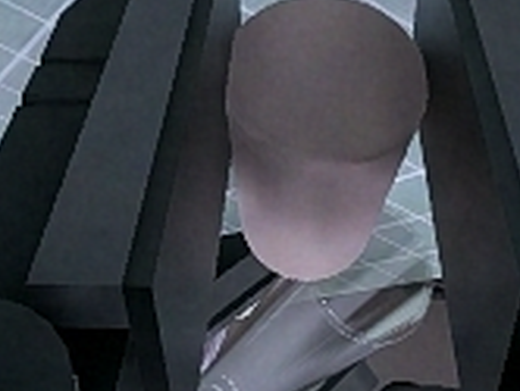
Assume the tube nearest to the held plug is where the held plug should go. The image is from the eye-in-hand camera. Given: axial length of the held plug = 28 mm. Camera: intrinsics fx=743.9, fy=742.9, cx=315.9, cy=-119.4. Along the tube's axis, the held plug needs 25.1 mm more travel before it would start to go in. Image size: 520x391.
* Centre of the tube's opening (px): [371, 267]
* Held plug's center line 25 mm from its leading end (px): [323, 84]
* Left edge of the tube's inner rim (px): [315, 263]
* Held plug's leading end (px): [306, 214]
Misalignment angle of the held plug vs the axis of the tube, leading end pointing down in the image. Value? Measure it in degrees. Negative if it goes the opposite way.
11
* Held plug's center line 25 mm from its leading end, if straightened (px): [364, 132]
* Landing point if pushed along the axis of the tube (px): [268, 267]
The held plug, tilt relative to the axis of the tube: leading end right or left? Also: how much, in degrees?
Right, 8 degrees
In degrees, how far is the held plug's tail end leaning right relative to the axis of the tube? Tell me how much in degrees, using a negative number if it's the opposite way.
-8
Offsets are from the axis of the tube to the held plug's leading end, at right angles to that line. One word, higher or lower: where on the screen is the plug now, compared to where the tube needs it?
lower
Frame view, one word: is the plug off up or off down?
down
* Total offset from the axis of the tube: 0.015 m
